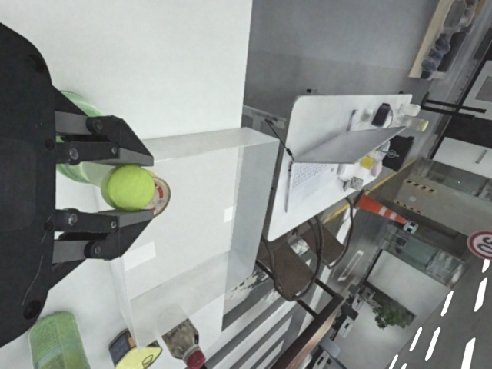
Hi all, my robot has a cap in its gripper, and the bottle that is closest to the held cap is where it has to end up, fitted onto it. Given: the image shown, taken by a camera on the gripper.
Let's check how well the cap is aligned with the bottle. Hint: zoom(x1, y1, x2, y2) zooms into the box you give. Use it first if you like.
zoom(70, 160, 170, 260)
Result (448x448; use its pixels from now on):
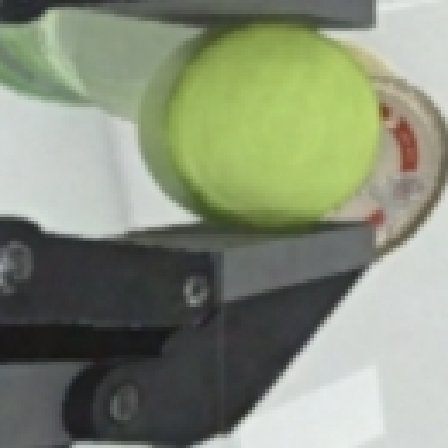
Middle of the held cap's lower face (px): (250, 125)
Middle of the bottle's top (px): (168, 54)
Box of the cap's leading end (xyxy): [136, 24, 350, 226]
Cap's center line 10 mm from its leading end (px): (278, 125)
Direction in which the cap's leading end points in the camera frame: [-0.74, 0.01, 0.68]
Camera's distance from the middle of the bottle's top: 19.6 cm
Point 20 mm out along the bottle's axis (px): (209, 107)
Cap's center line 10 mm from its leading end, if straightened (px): (275, 155)
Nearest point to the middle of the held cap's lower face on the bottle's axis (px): (224, 126)
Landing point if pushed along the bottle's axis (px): (192, 54)

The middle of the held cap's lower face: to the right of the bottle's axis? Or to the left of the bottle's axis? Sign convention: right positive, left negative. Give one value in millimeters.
3.4

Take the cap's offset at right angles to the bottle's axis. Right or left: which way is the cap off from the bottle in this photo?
It's off to the right.

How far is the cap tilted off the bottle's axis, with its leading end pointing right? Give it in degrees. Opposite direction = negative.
-10

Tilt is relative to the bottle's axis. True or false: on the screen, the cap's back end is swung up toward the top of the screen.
True
